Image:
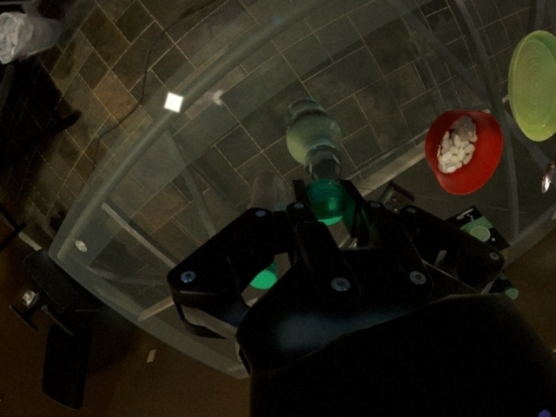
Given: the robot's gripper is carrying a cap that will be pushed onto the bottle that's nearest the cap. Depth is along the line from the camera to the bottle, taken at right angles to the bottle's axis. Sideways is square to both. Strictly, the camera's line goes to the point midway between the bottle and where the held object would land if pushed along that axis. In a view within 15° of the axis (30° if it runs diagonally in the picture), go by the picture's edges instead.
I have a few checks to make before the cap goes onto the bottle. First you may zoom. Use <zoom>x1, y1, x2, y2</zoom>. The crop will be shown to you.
<zoom>250, 140, 350, 240</zoom>
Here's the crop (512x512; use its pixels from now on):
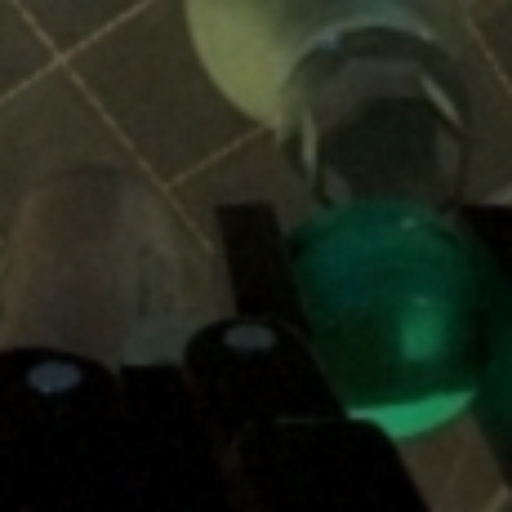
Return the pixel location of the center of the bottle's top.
[392, 169]
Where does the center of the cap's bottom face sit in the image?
[366, 275]
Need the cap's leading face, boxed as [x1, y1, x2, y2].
[262, 197, 469, 345]
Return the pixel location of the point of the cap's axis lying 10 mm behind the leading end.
[378, 335]
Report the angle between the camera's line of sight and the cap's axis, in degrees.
46°
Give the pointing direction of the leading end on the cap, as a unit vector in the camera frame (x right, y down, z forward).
[-0.02, -0.75, 0.66]
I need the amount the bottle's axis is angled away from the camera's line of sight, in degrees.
27°
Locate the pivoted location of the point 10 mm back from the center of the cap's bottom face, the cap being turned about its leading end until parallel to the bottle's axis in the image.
[378, 318]
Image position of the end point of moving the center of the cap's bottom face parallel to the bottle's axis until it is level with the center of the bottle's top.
[359, 246]
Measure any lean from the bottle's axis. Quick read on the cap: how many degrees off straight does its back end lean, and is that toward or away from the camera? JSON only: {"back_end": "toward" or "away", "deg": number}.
{"back_end": "away", "deg": 15}
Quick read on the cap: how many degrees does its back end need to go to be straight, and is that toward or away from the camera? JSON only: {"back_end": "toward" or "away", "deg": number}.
{"back_end": "toward", "deg": 15}
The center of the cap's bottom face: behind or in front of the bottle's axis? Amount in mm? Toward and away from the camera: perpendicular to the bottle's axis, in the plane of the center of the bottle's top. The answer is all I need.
Behind, 9.2 mm
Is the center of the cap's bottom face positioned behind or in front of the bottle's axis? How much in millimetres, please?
Behind, 9.2 mm
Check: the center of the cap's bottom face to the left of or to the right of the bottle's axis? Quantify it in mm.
Left, 7.0 mm
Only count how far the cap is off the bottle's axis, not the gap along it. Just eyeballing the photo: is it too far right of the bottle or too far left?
It's too far left.
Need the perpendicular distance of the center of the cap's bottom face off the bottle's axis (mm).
11.6 mm
